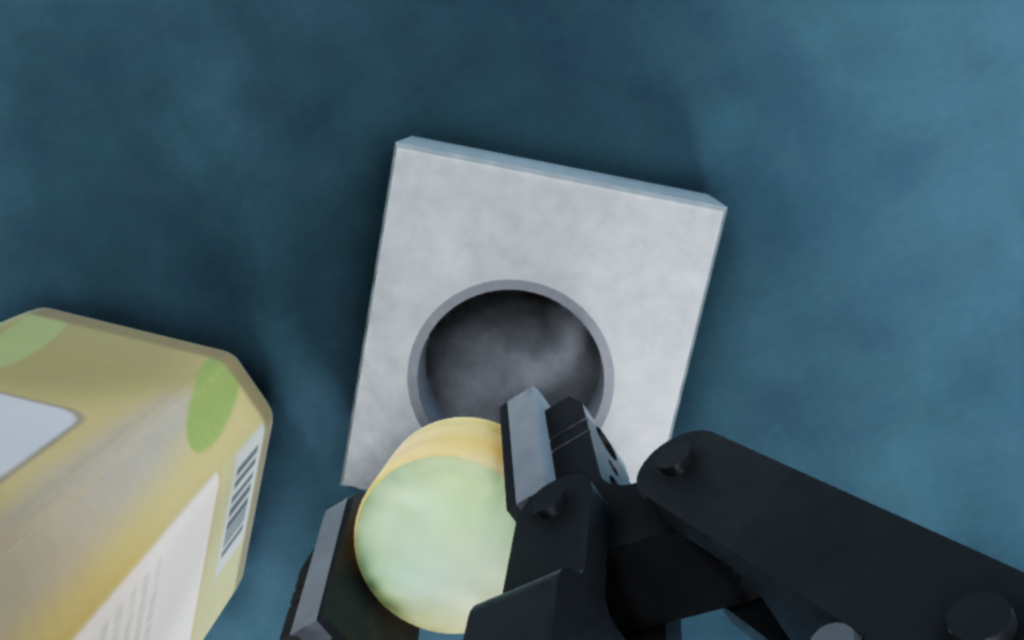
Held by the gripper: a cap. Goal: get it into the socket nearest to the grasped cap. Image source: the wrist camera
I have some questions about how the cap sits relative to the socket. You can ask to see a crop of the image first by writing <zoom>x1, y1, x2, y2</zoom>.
<zoom>190, 40, 790, 640</zoom>
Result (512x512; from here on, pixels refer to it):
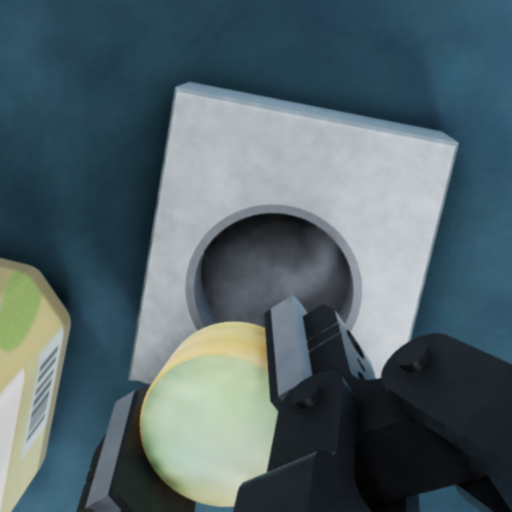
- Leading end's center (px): (237, 393)
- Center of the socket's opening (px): (273, 291)
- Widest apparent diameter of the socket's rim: 160 px
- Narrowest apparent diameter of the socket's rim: 151 px
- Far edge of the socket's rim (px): (260, 364)
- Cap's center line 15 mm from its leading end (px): (225, 420)
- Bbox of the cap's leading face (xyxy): [164, 321, 311, 463]
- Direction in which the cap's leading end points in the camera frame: [0.10, -0.18, 0.98]
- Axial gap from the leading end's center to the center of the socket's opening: 10.1 mm
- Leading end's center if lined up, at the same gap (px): (271, 305)
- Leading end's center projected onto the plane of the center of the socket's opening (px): (240, 374)

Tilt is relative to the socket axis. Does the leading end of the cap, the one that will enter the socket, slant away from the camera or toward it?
away

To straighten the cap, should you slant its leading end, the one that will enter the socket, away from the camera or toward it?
toward

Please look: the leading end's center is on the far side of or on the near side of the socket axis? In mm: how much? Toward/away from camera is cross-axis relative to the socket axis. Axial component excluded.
20.8 mm to the far side

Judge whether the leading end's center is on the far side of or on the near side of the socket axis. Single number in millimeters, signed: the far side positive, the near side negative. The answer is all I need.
+20.8
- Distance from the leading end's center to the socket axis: 21.2 mm
